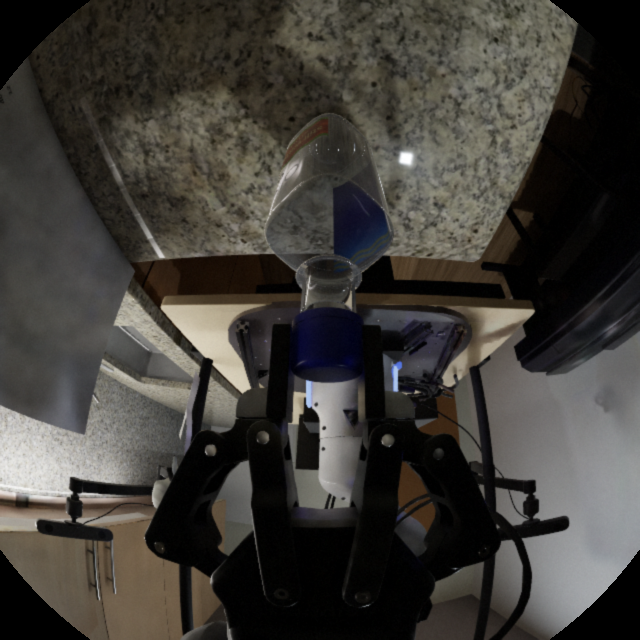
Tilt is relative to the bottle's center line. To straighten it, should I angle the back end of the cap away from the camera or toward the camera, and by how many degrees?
Toward the camera, 3 degrees

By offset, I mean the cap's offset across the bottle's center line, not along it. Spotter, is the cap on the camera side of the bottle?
Yes

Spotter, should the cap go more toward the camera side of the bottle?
No

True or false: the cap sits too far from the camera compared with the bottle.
False
